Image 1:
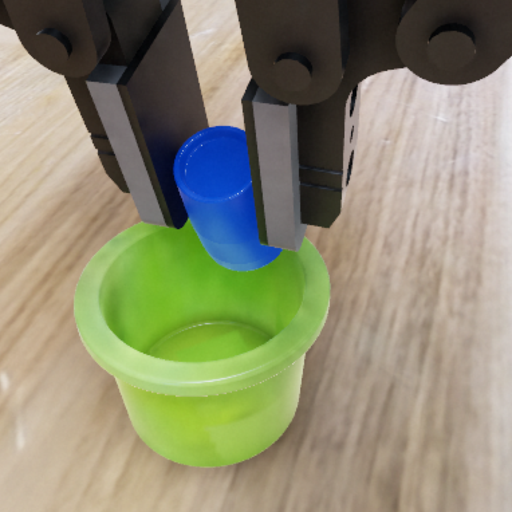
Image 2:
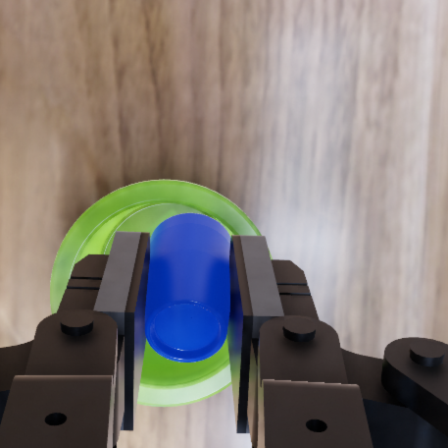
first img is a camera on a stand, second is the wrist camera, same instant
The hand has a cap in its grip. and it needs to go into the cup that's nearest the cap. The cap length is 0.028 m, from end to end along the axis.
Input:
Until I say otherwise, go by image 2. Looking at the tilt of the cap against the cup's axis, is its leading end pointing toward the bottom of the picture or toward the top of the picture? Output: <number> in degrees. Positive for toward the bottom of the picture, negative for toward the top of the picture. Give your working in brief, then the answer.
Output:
Leading end at (191, 247)
20 mm back along its center line: (187, 306)
If it were straight, that would be at (189, 261)
The difference has a component of 46.5 px toward the bottom of the picture
At about 5.07 px/mm, that's 46.5 / 5.07 = 9.2 mm
Its rear end leans asin(9.2 / 20) = 27° that way, so its leading end points toward the top of the picture
So: -27
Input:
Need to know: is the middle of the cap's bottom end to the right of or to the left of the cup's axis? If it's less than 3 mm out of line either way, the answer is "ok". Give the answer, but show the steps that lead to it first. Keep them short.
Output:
Leading end at (191, 247), cup at (163, 294)
Gap along the axis ≈ 5.1 mm
Pushed straight in, it lands at (191, 244)
Its miss has a component of 27.5 px to the right
Scale that way ≈ 4.43 px/mm
Offset = 27.5 / 4.43 = 6.2 mm
So: Right
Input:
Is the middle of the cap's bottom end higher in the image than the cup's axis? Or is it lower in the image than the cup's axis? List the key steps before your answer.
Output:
Leading end at (191, 247), cup at (163, 294)
Gap along the axis ≈ 5.1 mm
Pushed straight in, it lands at (191, 244)
Its miss has a component of 50.0 px toward the top of the picture
Scale that way ≈ 4.41 px/mm
Offset = 50.0 / 4.41 = 11.3 mm
So: Higher
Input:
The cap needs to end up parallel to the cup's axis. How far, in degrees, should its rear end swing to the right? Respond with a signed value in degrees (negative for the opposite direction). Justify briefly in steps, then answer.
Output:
Leading end at (191, 247)
20 mm back along its center line: (187, 306)
If it were straight, that would be at (189, 261)
The difference has a component of 2.6 px to the left
At about 5.09 px/mm, that's 2.6 / 5.09 = 0.5 mm
Its rear end leans asin(0.5 / 20) = 1° that way, so its leading end points to the right
So: 1
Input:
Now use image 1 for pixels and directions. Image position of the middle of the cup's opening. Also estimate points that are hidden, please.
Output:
(202, 279)
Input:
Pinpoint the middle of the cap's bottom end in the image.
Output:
(246, 230)
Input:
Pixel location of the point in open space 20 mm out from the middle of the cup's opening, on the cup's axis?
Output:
(194, 199)
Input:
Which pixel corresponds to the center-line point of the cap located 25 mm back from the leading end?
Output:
(220, 170)
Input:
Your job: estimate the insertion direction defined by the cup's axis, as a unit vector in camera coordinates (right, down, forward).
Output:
[0.03, 0.82, 0.58]
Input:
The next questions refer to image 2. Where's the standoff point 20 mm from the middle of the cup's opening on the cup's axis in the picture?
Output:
(159, 313)
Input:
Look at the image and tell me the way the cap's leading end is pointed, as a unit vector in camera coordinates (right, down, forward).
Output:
[0.01, -0.50, 0.87]
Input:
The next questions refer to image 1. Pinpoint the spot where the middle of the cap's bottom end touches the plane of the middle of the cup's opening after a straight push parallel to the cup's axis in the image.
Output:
(247, 249)
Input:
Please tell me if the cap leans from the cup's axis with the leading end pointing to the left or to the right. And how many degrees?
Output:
Right, 11°
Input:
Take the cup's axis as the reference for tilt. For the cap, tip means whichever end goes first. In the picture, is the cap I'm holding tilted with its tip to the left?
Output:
No
